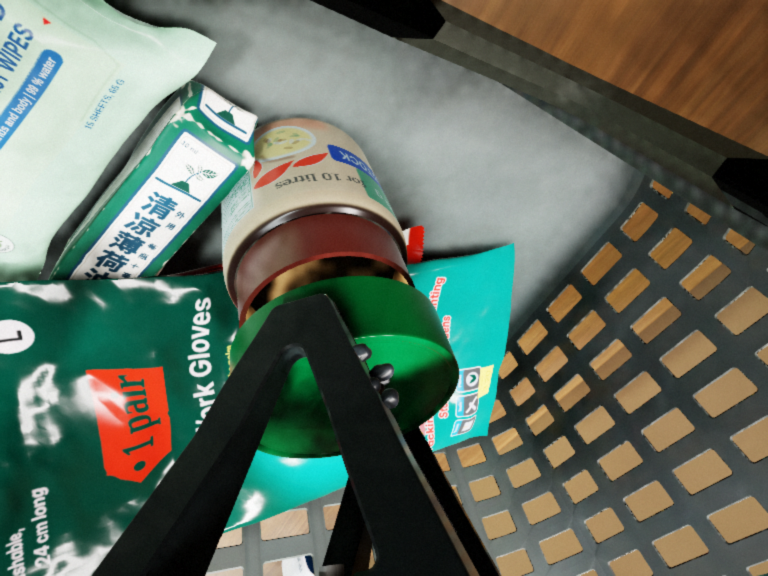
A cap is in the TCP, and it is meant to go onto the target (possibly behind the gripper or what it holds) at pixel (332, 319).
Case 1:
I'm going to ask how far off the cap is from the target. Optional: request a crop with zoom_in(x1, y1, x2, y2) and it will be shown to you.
zoom_in(230, 130, 540, 440)
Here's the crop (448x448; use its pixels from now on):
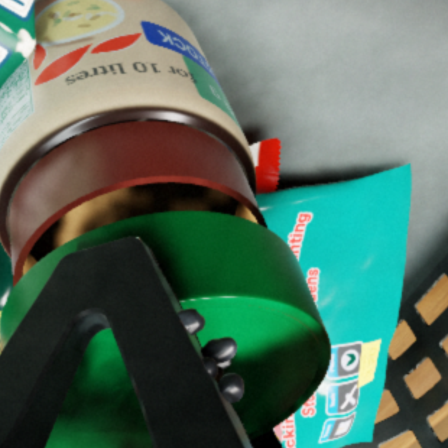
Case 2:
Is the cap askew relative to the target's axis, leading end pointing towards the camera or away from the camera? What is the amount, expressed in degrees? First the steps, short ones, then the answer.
If it were straight, the cap would be seen about 55° from end-on
It's seen about 55° from end-on
Its back end leans 55 - 55 = 0°
Answer: 0°
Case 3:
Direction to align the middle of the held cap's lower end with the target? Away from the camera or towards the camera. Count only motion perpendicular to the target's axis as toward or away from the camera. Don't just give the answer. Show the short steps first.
Leading end at (158, 318), target at (148, 273)
Gap along the axis ≈ 10.6 mm
Pushed straight on, it lands at (149, 282)
Its miss has a component of 9.3 px away from the camera
Scale that way ≈ 2.67 px/mm
Offset = 9.3 / 2.67 = 3.5 mm
Answer: towards
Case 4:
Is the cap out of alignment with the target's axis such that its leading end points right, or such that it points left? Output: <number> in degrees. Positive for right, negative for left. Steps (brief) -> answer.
Leading end at (158, 318)
10 mm back along its center line: (167, 356)
If it were straight, that would be at (168, 356)
The difference has a component of 1.1 px left
At about 4.74 px/mm, that's 1.1 / 4.74 = 0.2 mm
Its back end leans asin(0.2 / 10) = 1° that way, so its leading end points right
Answer: +1
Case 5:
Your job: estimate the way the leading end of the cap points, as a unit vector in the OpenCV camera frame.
[-0.25, -0.71, 0.66]
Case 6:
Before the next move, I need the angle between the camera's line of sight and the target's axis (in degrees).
51°
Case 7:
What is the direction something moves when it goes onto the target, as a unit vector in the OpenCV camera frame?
[-0.27, -0.71, 0.65]
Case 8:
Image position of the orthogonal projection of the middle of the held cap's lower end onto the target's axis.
(157, 309)
